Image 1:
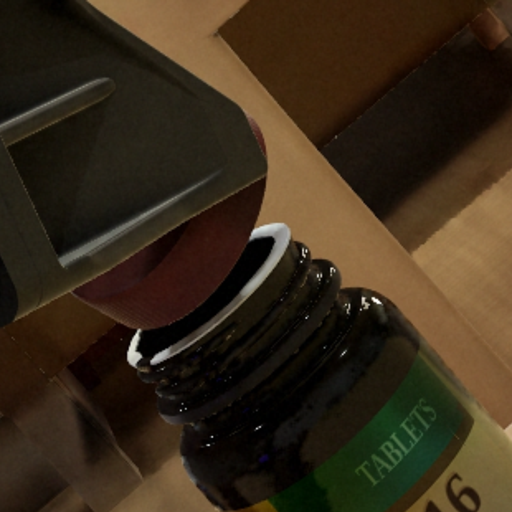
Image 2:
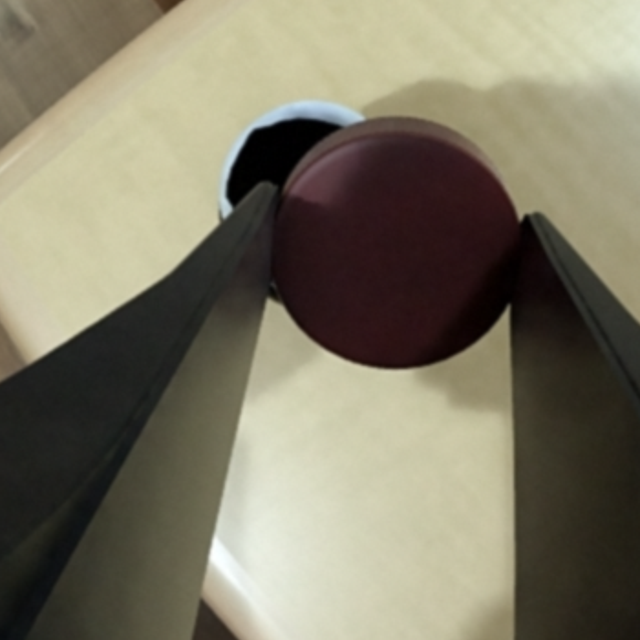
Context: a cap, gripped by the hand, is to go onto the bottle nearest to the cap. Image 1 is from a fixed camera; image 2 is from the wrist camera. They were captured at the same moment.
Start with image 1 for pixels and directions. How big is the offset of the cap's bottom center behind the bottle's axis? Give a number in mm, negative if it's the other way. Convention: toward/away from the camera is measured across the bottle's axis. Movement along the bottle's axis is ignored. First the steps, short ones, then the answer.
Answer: Image 1: bottom at [182, 216], bottle at [206, 292]
Image 2: bottom at [395, 234], bottle at [309, 188]
Let g be the gap along the axis, d the offset away from image 1's camera, and s the offset to the right in image 1
s ≈ 5.3 mm
In image 1 it looks 12.1 mm out along the axis: 0.97 g + 0.26 d = 12.1
In image 2 it looks -13.9 mm out along the axis: 0.22 g + 0.96 d + 0.18 s = -13.9
Solving: g = 17.7 mm, d = -19.5 mm
Final answer: -19.5

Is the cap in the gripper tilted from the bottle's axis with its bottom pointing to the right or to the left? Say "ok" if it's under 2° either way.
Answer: Right

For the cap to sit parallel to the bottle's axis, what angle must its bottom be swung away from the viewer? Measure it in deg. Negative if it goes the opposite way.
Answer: -22
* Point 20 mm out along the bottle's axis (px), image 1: [132, 207]
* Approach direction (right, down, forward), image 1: [0.64, 0.73, 0.25]
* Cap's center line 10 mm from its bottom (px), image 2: [396, 256]
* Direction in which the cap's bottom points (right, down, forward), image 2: [0.05, -0.21, 0.98]
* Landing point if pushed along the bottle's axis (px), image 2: [395, 247]
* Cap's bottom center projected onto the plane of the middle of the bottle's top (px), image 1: [250, 294]

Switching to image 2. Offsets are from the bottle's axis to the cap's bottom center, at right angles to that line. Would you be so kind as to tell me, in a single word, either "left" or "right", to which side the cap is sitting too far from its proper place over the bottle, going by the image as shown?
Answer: right
